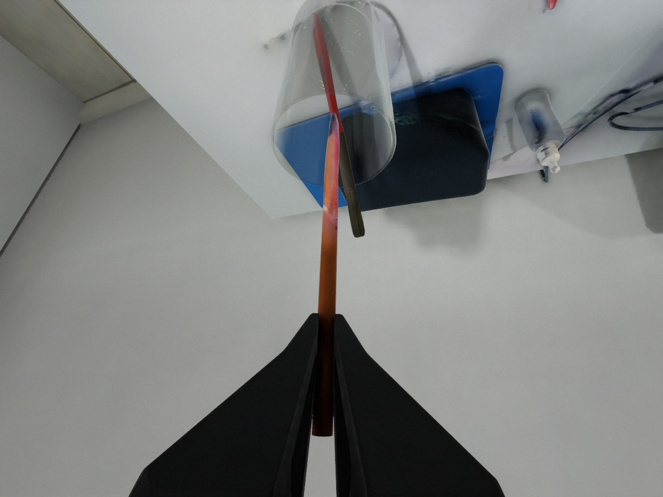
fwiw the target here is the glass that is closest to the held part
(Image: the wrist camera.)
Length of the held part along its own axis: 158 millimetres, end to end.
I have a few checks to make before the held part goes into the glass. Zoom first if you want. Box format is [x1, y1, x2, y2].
[190, 0, 540, 350]
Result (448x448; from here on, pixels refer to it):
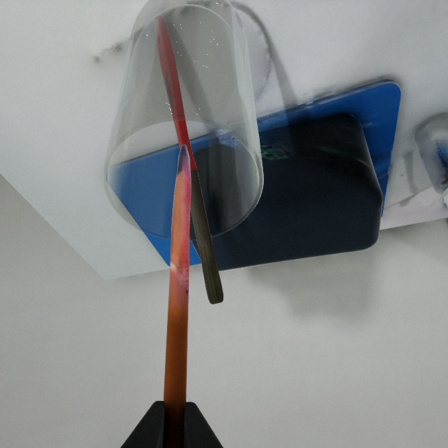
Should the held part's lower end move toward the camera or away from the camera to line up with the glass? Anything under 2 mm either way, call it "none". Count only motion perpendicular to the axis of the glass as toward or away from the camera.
Away
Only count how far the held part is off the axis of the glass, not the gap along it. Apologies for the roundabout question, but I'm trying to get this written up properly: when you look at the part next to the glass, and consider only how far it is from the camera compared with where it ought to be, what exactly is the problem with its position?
It's too close to the camera
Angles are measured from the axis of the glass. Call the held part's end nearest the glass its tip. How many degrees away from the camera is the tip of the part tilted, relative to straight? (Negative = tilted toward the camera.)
-2°
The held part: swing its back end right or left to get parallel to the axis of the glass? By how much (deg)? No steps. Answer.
0°
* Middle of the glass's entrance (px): (182, 191)
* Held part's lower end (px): (184, 145)
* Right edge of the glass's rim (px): (257, 194)
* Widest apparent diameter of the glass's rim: 151 px
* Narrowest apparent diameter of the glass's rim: 117 px
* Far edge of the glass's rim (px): (180, 239)
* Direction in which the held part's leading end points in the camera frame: [0.03, -0.91, 0.42]
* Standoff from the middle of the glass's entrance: 0.3 mm
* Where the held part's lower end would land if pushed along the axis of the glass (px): (184, 145)
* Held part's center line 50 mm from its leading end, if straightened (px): (180, 231)
